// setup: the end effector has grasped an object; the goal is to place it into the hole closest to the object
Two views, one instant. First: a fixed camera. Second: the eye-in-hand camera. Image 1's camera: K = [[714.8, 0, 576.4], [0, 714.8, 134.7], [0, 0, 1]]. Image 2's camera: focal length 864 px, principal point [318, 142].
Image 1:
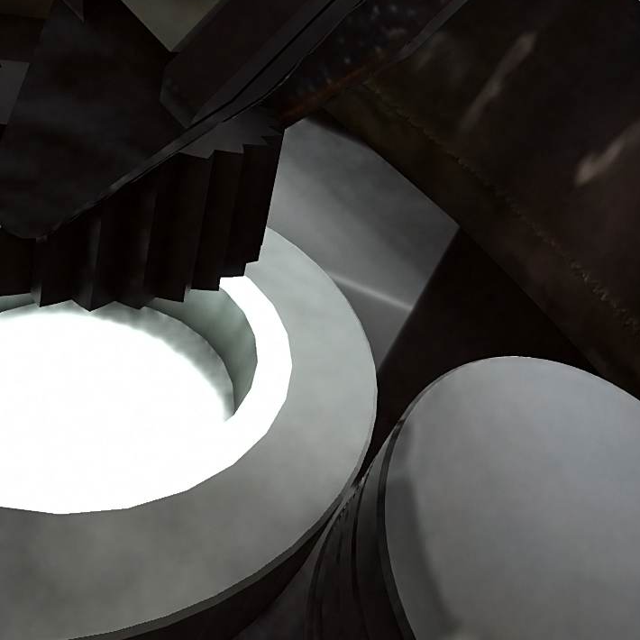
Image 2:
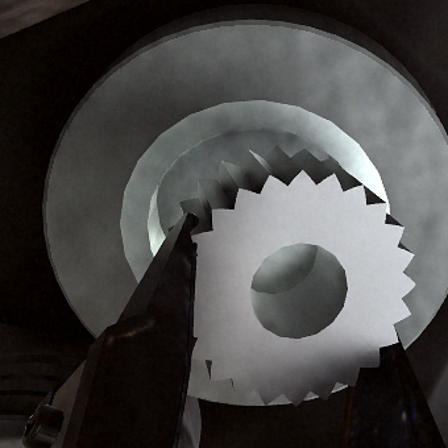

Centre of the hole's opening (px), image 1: [108, 343]
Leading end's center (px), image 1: [115, 235]
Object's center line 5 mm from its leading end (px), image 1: [119, 204]
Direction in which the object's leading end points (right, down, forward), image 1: [-0.28, 0.92, 0.25]
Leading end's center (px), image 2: [274, 252]
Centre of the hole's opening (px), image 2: [256, 229]
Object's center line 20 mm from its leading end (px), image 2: [298, 290]
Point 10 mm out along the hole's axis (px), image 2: [254, 251]
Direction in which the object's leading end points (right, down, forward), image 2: [-0.24, -0.18, 0.95]
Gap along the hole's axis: 17.5 mm
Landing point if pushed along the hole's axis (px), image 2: [276, 212]
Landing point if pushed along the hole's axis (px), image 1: [84, 321]

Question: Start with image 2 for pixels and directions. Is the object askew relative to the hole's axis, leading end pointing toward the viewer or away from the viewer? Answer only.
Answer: Away

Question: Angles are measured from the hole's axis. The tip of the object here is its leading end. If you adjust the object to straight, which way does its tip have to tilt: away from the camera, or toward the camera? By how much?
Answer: Toward the camera, 9.3 degrees

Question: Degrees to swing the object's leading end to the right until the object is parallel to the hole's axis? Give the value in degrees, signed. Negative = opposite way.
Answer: +11.5

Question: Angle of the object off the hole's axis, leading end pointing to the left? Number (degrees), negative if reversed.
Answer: +11.5

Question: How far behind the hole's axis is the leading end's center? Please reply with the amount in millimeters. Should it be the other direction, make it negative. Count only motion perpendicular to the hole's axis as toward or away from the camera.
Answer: -4.0

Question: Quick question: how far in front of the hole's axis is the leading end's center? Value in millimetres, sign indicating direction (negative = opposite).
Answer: +4.0

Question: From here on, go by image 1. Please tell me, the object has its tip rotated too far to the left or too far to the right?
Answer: Too far to the right.
